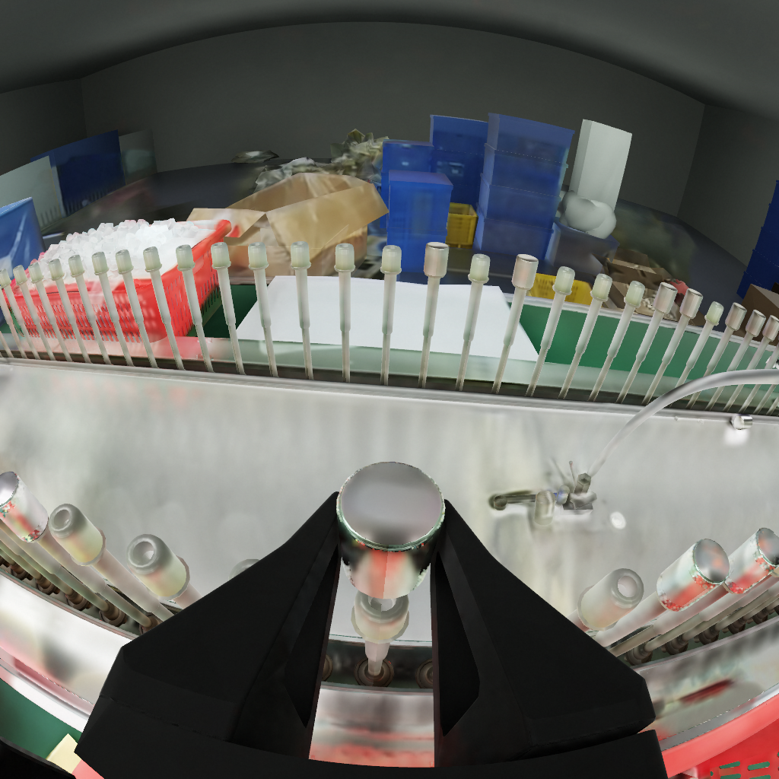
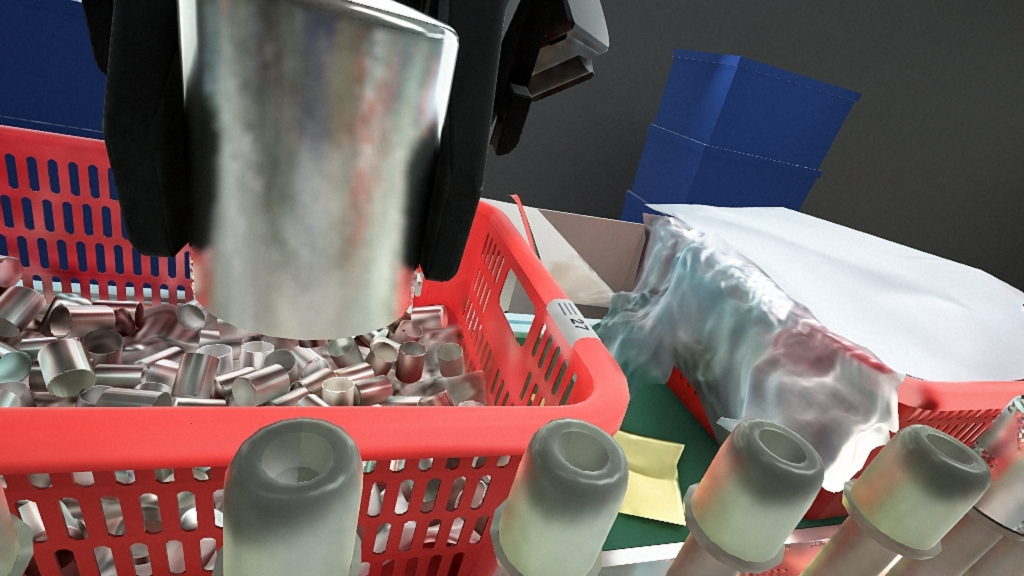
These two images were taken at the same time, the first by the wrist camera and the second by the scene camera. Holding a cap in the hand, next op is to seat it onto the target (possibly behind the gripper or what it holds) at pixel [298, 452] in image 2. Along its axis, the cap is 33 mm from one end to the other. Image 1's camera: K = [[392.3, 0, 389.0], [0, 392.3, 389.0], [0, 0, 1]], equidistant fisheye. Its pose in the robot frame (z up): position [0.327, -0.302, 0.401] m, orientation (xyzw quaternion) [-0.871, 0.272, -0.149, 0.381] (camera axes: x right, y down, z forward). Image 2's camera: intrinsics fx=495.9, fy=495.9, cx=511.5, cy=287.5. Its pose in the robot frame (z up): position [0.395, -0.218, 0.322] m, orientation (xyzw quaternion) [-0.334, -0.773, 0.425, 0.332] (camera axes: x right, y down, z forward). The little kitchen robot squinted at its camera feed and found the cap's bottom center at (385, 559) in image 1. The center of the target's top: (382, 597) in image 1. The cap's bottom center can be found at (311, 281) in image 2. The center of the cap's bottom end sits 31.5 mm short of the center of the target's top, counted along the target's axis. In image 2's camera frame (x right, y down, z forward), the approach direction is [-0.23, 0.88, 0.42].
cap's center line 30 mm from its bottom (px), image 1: (390, 506)
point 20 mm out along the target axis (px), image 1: (384, 579)
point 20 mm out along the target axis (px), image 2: (305, 346)
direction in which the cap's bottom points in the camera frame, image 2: [-0.24, 0.86, 0.44]
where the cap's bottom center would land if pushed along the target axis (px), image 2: (299, 463)
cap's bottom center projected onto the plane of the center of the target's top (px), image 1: (381, 592)

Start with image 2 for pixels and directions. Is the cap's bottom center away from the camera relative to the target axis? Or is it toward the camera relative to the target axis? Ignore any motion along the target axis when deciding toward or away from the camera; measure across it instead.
toward

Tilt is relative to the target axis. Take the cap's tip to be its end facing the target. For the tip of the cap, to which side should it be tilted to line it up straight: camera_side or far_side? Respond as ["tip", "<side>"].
["tip", "camera_side"]

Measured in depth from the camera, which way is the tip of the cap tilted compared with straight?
Away from the camera
